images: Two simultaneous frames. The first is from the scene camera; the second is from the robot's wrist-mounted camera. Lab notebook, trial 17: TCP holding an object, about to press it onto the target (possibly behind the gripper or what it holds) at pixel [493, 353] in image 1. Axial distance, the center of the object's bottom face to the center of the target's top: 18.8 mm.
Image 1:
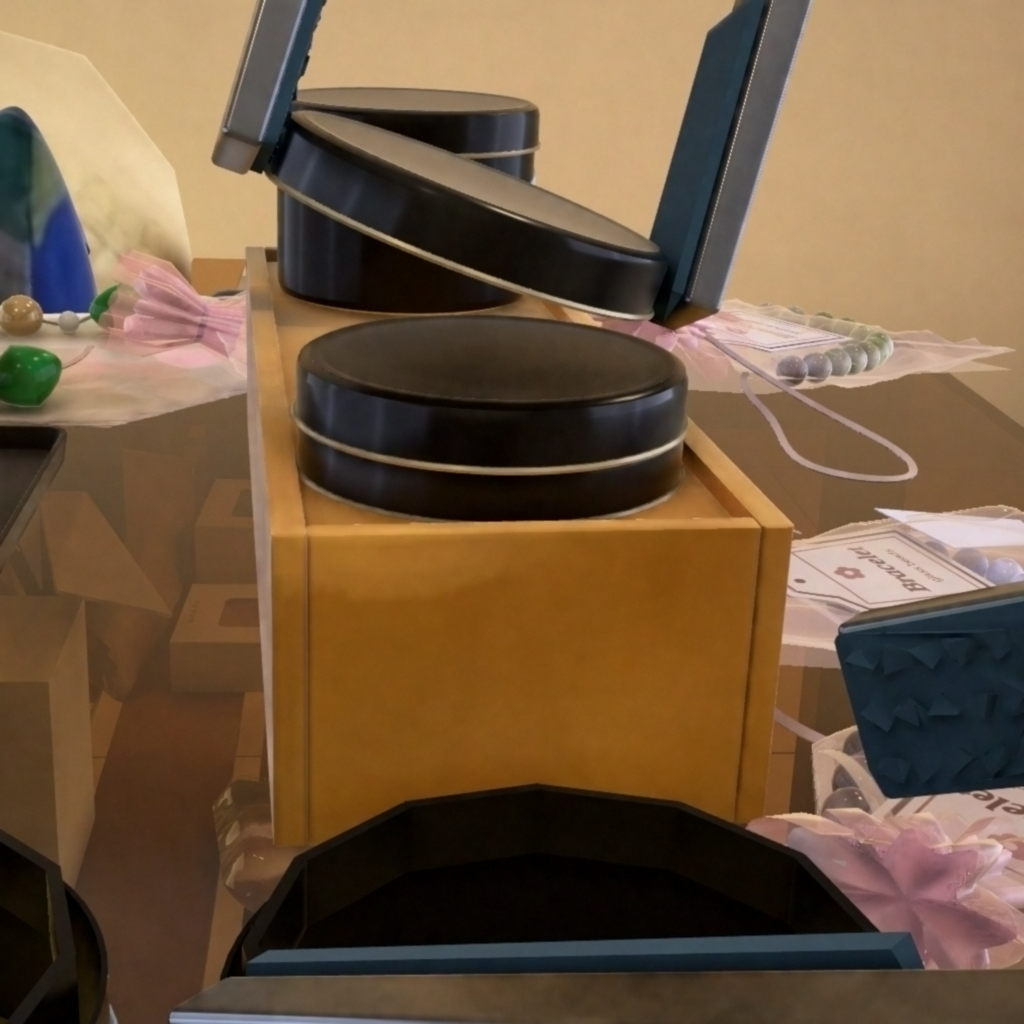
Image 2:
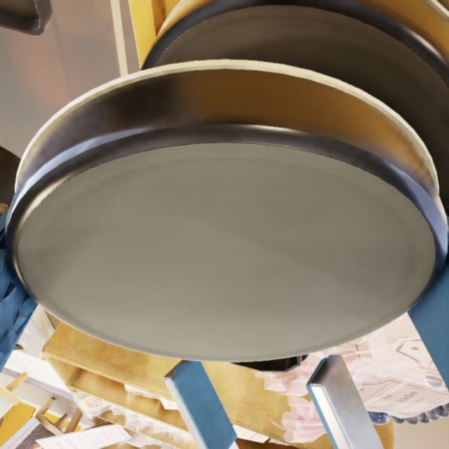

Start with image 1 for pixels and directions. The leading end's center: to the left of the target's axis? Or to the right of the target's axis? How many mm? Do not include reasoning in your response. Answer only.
left, 5.9 mm

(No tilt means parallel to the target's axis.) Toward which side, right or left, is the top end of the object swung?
right

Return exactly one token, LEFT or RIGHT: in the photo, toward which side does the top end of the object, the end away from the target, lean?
RIGHT

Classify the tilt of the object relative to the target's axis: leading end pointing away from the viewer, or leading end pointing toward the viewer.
toward

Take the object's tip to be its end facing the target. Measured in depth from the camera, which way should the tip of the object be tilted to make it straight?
Away from the camera

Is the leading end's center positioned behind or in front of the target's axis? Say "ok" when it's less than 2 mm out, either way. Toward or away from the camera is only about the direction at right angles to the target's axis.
ok

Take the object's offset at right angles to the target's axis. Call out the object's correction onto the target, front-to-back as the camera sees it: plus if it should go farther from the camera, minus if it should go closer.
+1.4 mm
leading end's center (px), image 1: [460, 241]
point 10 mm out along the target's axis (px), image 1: [495, 294]
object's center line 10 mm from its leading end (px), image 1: [482, 183]
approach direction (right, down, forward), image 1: [-0.04, 0.94, 0.33]
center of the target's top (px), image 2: [288, 167]
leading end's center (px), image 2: [226, 235]
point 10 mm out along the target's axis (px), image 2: [274, 204]
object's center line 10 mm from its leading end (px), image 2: [226, 287]
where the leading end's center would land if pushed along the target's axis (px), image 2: [257, 161]
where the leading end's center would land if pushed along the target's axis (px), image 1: [457, 354]
